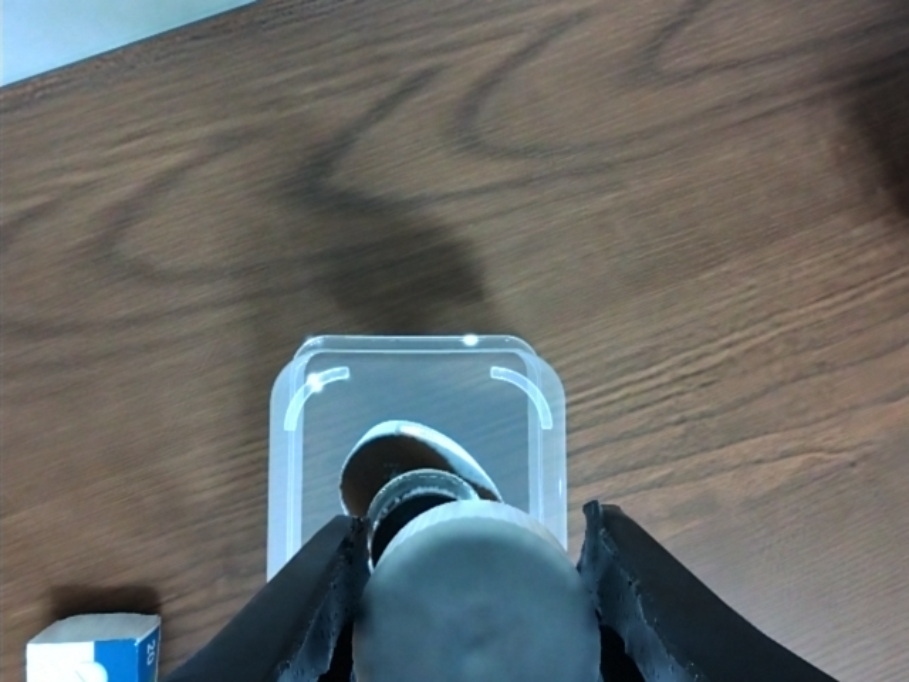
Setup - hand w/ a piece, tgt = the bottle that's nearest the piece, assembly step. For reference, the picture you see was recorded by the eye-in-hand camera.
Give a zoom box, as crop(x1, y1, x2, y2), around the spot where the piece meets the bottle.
crop(240, 292, 630, 682)
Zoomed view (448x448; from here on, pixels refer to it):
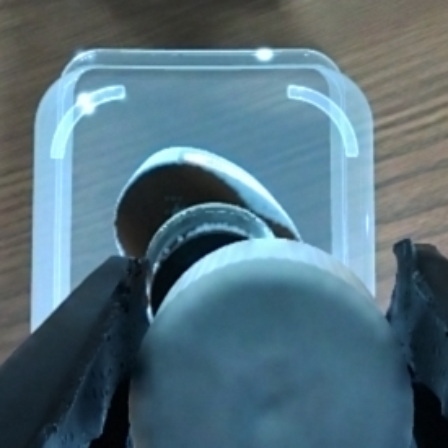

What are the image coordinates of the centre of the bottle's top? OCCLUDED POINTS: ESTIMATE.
(216, 299)

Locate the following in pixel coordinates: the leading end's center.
(269, 364)

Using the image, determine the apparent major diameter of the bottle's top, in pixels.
139 px

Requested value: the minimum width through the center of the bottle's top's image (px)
134 px

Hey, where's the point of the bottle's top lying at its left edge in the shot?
(147, 300)

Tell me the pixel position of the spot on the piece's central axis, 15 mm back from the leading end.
(270, 407)

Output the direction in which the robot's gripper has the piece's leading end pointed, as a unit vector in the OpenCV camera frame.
[0.03, 0.11, 0.99]

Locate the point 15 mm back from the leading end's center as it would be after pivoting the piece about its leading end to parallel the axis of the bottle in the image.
(283, 417)

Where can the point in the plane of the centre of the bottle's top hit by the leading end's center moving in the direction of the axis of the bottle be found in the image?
(245, 272)

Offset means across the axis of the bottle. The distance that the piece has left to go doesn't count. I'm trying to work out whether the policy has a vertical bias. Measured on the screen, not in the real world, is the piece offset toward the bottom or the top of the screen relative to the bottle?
Top

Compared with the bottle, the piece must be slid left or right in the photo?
Left

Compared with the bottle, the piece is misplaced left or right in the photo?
Right

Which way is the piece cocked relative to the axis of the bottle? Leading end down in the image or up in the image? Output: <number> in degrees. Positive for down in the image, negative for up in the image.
+4

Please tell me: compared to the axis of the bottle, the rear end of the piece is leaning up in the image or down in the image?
Up
